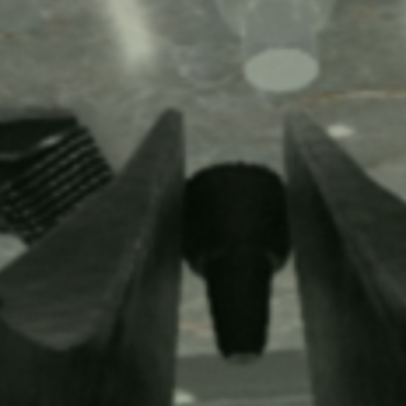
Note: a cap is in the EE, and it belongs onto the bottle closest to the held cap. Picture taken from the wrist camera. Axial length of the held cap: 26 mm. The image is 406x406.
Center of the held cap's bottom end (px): [233, 188]
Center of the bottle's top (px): [281, 70]
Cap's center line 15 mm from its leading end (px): [238, 284]
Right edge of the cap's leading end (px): [285, 185]
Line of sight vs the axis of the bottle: 54°
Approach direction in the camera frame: [0.00, -0.78, 0.62]
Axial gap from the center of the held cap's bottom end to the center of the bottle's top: 0.0189 m
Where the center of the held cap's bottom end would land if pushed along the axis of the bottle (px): [231, 83]
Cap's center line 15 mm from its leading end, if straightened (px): [235, 284]
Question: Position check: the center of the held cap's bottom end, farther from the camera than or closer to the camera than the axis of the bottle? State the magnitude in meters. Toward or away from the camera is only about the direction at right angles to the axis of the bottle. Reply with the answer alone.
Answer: 0.0030 m farther
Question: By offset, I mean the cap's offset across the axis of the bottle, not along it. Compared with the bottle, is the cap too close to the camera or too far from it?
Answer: Too far
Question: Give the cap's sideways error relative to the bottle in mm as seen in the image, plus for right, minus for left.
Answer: -8.0 mm
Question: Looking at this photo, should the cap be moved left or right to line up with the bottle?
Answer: It should be moved right.
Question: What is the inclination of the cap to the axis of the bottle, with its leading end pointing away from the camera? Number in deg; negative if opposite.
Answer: +1
